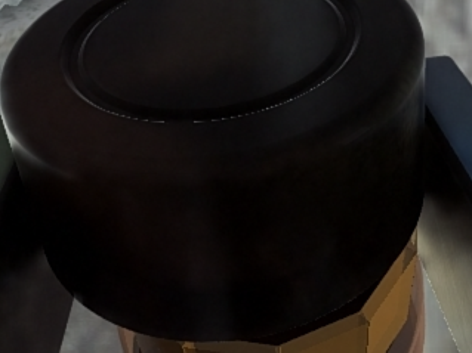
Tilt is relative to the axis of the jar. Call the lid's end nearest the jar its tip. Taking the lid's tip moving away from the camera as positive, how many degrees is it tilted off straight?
-12°
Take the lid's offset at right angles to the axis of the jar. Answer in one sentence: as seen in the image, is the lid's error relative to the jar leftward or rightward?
Its error is leftward.
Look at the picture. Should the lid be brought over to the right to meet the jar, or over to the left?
right
